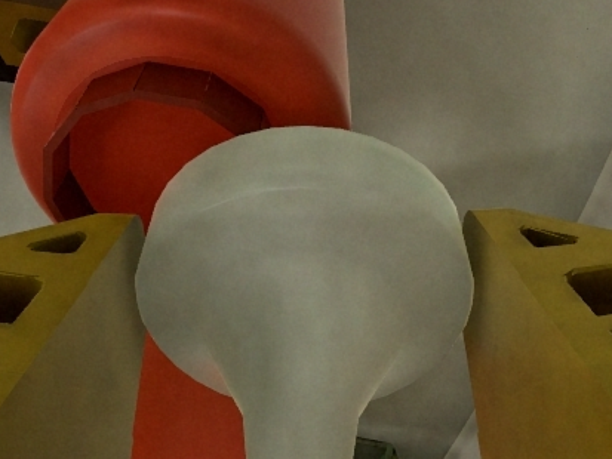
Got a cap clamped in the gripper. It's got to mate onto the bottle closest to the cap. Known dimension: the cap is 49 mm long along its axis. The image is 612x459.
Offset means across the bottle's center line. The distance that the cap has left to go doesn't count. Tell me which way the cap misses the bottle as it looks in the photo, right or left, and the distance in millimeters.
Right, 20.4 millimeters
